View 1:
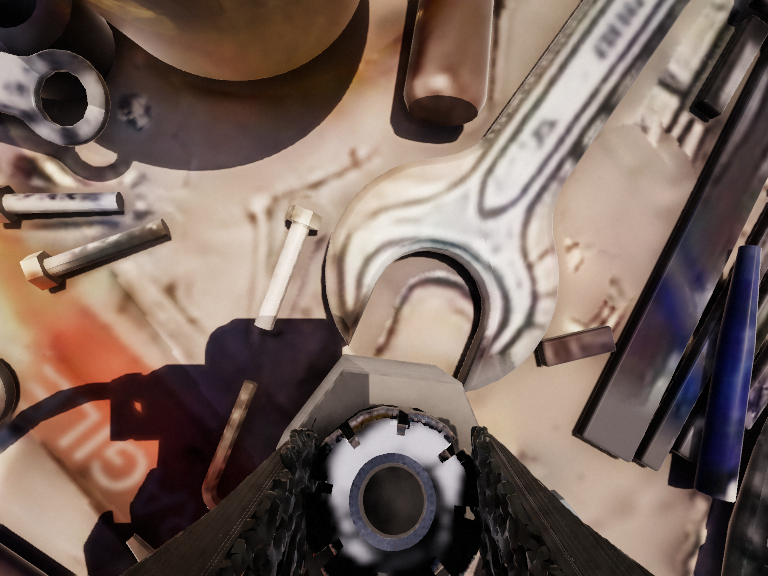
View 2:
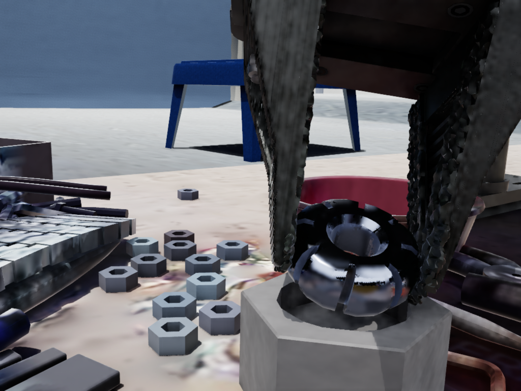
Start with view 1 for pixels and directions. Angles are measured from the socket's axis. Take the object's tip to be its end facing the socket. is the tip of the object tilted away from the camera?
yes

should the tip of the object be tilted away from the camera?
no

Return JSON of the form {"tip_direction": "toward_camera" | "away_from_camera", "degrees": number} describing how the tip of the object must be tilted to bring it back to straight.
{"tip_direction": "toward_camera", "degrees": 26}
